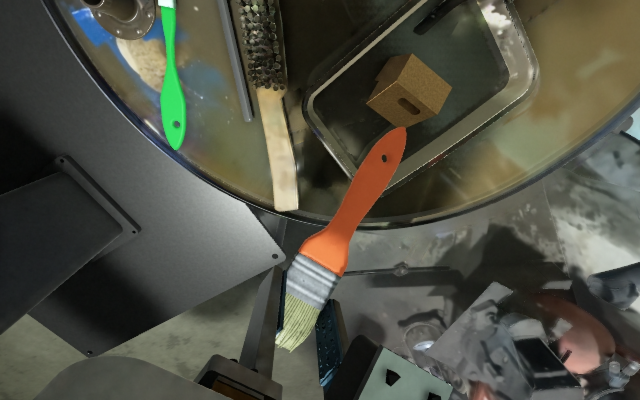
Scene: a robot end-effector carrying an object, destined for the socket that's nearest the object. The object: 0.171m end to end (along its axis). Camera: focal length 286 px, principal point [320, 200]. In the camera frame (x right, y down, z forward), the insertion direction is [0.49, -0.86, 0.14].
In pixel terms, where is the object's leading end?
[402, 128]
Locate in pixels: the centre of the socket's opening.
[408, 106]
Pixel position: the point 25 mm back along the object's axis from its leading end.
[384, 157]
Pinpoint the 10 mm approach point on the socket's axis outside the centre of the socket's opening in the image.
[402, 118]
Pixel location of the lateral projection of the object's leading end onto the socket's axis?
[398, 124]
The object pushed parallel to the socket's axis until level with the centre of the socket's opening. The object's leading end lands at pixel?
[412, 110]
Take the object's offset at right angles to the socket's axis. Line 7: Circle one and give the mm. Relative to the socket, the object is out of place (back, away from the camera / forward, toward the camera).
Back, away from the camera, 2.1 mm
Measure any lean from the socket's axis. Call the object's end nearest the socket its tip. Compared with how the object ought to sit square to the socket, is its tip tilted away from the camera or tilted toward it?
Toward it
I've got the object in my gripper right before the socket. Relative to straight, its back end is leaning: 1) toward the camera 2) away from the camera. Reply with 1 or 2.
2
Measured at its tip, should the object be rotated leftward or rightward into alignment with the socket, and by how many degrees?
Leftward, 2°
